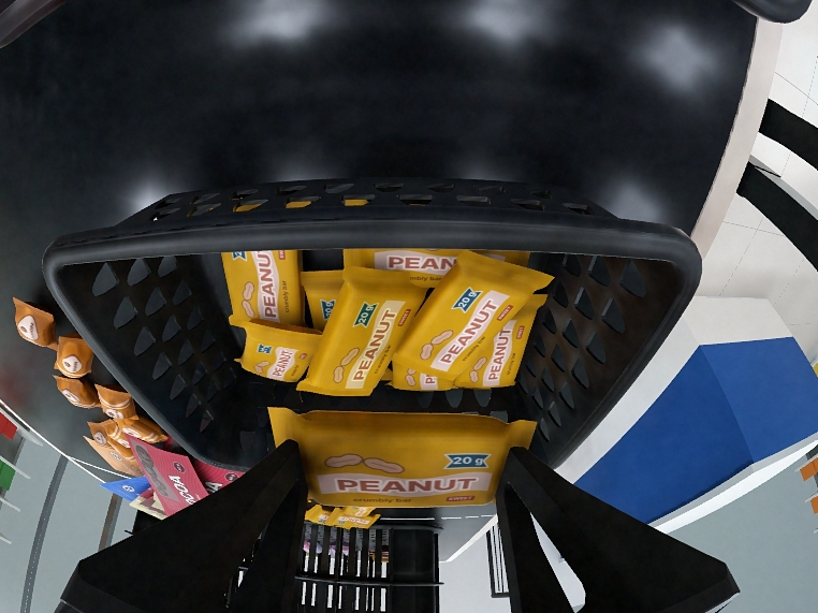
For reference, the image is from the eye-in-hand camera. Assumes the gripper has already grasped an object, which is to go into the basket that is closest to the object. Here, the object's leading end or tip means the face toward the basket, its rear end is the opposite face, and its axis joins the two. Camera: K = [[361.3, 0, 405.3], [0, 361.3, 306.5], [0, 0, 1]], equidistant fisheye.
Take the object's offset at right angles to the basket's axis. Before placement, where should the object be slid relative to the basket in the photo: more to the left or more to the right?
It should be slid more to the left.
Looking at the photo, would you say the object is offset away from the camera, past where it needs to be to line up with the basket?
No
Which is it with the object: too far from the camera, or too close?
Too close to the camera, 11.9 mm.
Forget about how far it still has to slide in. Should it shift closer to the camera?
No
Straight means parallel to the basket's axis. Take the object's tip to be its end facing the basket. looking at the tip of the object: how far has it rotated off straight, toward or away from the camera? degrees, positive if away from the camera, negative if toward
+20°
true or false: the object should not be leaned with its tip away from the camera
true
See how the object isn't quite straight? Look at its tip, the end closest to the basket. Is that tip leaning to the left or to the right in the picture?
Right
